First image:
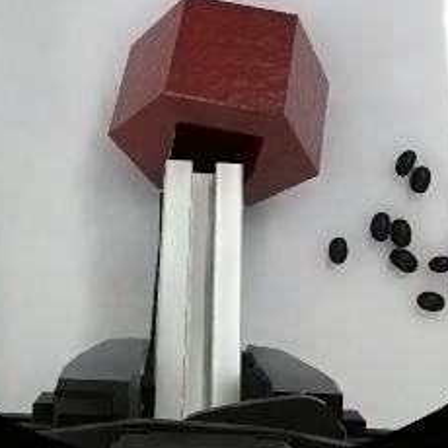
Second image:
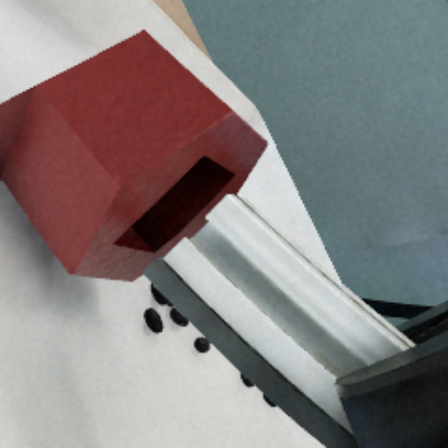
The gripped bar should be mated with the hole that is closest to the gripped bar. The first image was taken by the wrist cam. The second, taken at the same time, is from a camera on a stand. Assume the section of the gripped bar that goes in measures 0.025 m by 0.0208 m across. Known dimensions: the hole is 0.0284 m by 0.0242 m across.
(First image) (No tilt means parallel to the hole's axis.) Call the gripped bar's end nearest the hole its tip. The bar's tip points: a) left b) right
a
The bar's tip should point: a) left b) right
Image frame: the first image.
b
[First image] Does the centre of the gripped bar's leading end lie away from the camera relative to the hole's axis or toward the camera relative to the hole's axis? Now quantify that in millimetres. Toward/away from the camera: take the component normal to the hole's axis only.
Away, 0.5 mm
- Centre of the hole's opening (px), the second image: [178, 208]
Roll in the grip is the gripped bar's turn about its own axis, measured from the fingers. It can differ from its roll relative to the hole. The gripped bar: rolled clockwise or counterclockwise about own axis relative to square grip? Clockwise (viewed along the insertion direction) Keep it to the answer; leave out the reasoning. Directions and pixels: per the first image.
Clockwise
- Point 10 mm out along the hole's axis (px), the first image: [206, 188]
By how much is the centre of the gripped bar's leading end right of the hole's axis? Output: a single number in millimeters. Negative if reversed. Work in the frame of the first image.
-2.3
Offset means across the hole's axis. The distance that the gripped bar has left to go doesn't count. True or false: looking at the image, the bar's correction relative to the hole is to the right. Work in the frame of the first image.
True
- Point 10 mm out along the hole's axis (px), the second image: [206, 237]
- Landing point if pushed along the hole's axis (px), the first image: [204, 155]
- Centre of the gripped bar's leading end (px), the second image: [196, 232]
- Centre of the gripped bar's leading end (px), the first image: [199, 181]
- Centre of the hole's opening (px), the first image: [212, 156]
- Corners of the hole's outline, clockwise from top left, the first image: [172, 120], [264, 137], [248, 188], [166, 173]
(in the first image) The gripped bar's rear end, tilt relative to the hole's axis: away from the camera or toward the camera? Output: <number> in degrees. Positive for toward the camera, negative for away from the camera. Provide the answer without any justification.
-0.4
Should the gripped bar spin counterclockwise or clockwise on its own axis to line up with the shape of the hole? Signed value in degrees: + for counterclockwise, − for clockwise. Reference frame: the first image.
-1.3
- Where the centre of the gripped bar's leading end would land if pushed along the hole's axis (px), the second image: [172, 208]
